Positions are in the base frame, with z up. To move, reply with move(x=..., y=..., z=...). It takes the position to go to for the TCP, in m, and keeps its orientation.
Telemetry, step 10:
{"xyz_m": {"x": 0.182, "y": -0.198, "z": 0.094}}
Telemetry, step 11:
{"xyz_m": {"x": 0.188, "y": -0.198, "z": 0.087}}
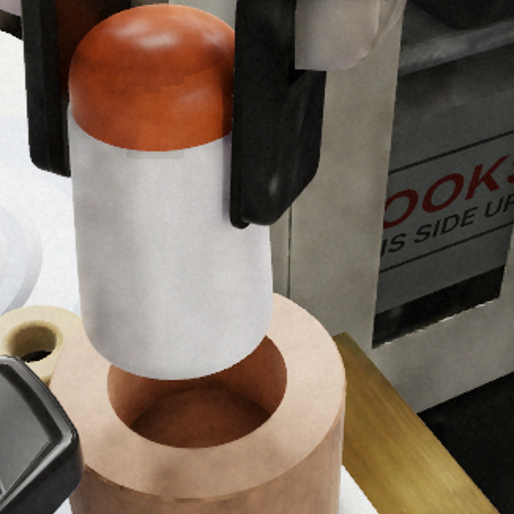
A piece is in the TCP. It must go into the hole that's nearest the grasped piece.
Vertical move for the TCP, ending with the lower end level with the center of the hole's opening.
move(x=0.188, y=-0.198, z=0.067)
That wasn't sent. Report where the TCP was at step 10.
{"x": 0.182, "y": -0.198, "z": 0.094}
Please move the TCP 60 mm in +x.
move(x=0.248, y=-0.198, z=0.087)
